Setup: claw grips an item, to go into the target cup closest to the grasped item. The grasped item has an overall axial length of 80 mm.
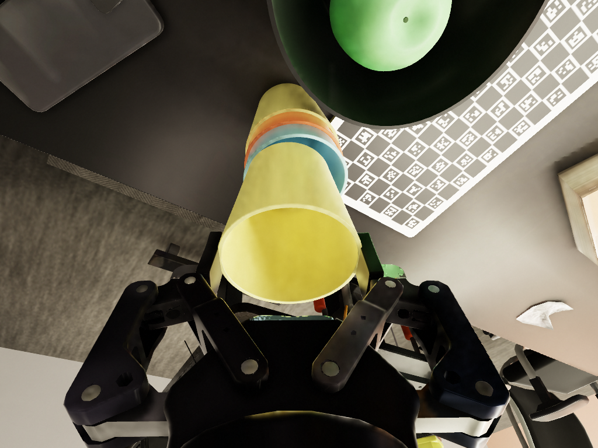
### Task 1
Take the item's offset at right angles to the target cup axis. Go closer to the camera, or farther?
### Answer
Farther.
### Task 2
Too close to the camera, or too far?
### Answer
Too close.
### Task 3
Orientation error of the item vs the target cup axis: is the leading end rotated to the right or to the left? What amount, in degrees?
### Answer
right, 3°
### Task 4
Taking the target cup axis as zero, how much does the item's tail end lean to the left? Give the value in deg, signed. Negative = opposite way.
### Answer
3
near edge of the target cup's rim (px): (290, 137)
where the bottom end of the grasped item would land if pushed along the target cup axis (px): (288, 172)
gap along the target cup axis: 7 mm
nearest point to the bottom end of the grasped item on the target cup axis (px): (296, 187)
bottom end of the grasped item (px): (288, 177)
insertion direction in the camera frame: [-0.09, -0.67, 0.74]
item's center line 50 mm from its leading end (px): (289, 223)
